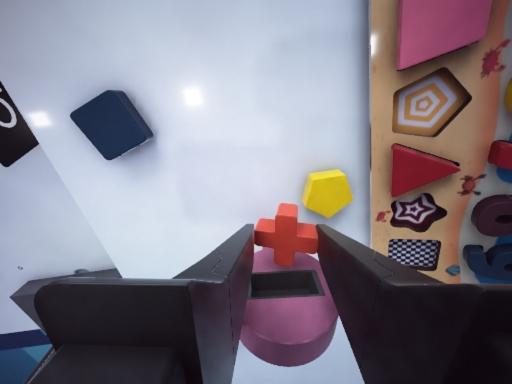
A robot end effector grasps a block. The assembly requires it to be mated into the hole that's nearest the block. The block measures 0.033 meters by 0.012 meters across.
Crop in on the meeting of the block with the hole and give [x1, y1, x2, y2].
[210, 170, 350, 310]
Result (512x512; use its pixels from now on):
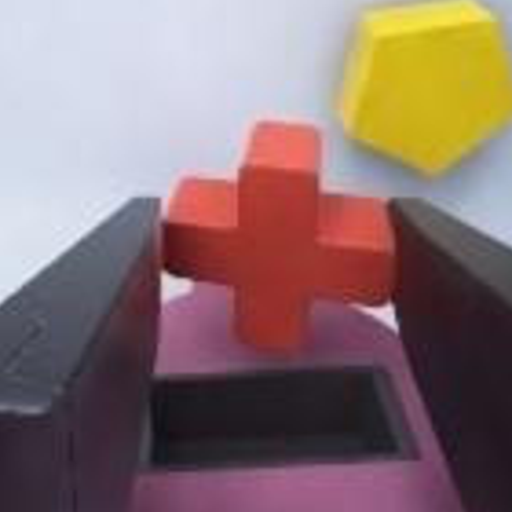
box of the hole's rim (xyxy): [148, 370, 400, 465]
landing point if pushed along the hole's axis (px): (269, 372)
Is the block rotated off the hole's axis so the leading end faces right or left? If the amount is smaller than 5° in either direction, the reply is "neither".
neither
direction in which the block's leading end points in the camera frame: [0.01, 0.89, 0.45]
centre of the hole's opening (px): (267, 415)
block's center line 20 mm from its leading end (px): (278, 218)
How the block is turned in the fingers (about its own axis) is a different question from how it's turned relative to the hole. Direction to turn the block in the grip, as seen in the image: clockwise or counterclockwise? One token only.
counterclockwise
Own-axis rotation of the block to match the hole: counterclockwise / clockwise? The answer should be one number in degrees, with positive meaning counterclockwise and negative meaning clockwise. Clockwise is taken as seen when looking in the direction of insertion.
16
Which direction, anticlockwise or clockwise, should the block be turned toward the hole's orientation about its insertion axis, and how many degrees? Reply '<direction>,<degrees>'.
anticlockwise,16
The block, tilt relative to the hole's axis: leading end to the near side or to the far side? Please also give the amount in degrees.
far side, 1°
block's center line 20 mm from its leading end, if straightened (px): (277, 217)
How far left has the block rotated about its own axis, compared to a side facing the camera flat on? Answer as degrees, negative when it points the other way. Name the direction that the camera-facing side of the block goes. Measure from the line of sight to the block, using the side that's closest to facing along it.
4
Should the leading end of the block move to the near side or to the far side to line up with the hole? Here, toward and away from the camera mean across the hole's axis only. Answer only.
near side
